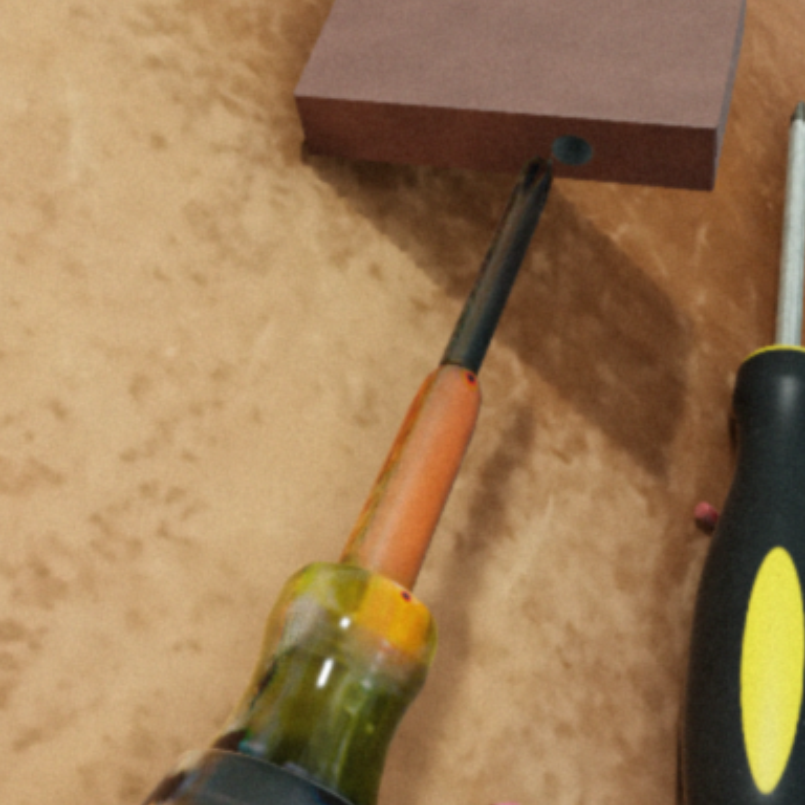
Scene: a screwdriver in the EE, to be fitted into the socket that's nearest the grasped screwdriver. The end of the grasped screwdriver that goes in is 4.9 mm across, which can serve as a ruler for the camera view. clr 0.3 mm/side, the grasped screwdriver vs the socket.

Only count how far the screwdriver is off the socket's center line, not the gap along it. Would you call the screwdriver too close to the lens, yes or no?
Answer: Yes
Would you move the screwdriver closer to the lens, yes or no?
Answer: No
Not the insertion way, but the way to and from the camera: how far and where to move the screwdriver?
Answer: 3.0 mm farther from the camera
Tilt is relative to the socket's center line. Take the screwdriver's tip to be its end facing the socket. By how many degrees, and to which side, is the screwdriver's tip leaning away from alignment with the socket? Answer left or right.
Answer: 5 degrees, right
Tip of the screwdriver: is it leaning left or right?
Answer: Right.
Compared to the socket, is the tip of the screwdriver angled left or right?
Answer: Right.
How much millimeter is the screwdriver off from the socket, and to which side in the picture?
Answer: 3.3 mm to the left
